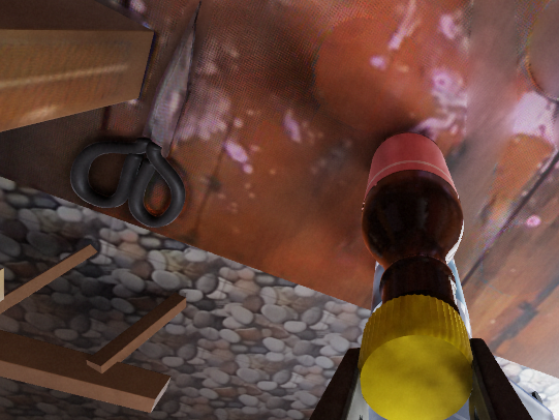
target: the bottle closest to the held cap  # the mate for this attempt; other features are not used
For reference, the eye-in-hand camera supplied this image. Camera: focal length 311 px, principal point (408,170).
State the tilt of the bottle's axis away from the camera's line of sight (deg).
49
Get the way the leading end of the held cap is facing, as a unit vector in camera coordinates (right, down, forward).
[-0.01, -0.25, 0.97]
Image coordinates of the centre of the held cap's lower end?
(415,339)
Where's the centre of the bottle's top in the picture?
(420,320)
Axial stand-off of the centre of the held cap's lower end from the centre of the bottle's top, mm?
6.2 mm
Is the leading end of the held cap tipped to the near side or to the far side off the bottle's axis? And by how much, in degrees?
9° to the far side
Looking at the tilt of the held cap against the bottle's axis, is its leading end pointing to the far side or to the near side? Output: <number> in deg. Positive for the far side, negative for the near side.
9
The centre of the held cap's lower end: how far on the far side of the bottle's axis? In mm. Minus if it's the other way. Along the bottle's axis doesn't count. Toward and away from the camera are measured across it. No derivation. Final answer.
0.5
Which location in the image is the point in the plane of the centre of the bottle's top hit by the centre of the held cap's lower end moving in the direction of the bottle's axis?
(414,322)
